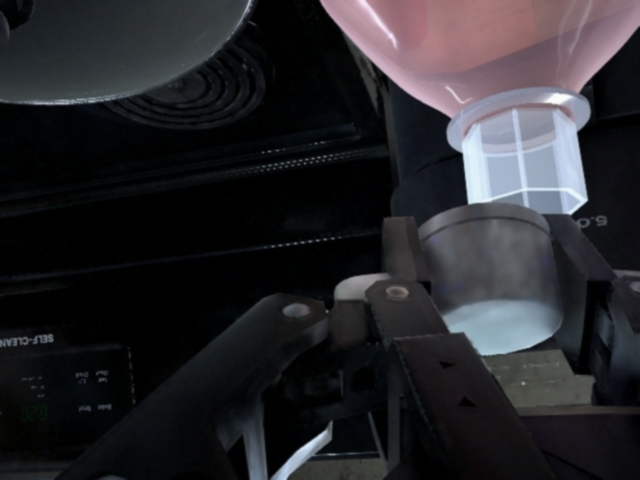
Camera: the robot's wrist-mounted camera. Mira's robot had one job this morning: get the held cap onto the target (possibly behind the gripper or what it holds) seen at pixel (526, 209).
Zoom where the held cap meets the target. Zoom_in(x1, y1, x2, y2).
zoom_in(280, 50, 640, 410)
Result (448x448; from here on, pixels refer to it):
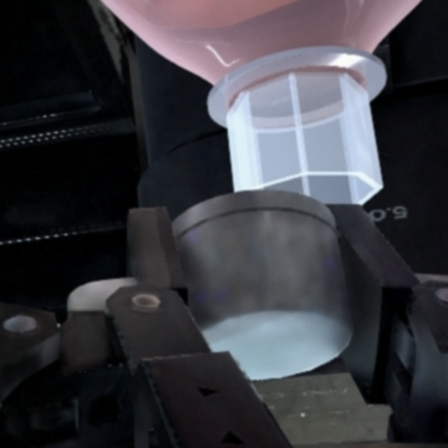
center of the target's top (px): [307, 198]
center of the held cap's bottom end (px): [247, 235]
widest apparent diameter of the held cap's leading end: 173 px
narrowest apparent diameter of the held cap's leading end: 89 px
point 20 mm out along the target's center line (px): [321, 301]
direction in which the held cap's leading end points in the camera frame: [0.00, -0.84, 0.55]
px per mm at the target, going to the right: 5.5
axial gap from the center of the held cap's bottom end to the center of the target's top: 6 mm
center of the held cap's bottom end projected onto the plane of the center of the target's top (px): [243, 205]
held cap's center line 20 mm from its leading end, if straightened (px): [259, 339]
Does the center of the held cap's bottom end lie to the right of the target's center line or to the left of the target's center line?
left
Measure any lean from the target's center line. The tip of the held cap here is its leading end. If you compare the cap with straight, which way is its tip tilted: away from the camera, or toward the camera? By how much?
Away from the camera, 14 degrees
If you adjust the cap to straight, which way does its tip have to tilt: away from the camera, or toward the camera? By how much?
Toward the camera, 14 degrees
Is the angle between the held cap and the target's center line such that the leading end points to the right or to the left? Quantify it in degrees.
left, 2 deg
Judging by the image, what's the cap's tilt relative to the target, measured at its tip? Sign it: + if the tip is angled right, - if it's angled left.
-2°
